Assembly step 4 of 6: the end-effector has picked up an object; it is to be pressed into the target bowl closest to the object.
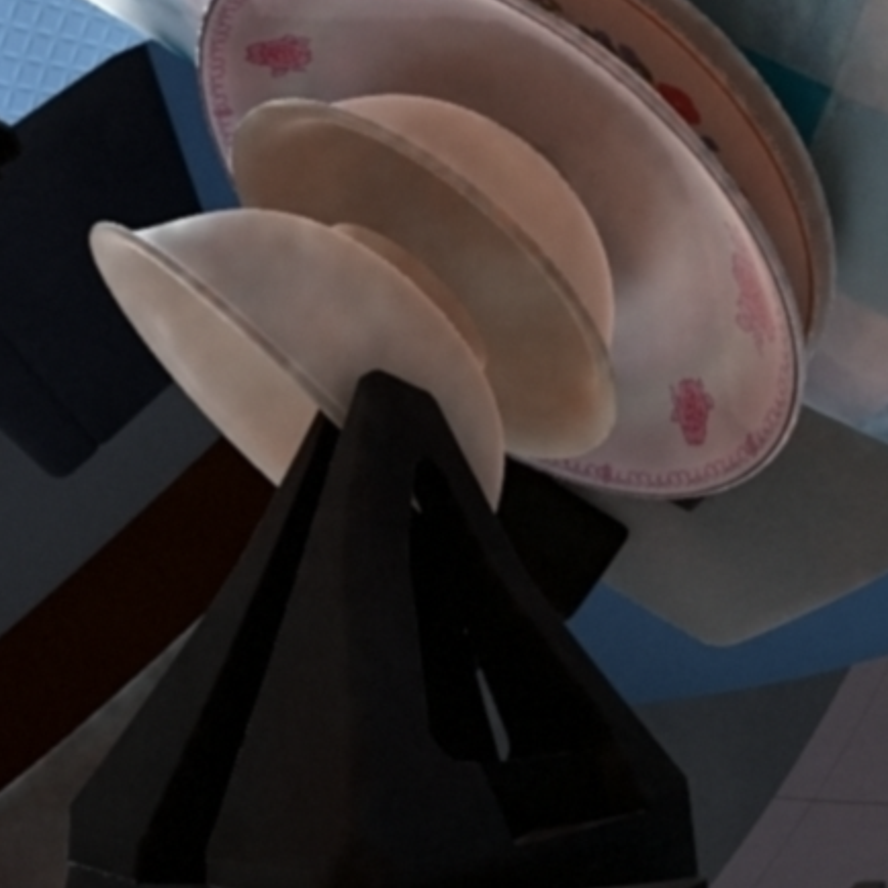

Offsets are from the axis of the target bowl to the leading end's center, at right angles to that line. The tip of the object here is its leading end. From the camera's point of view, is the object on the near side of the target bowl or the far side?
The near side.
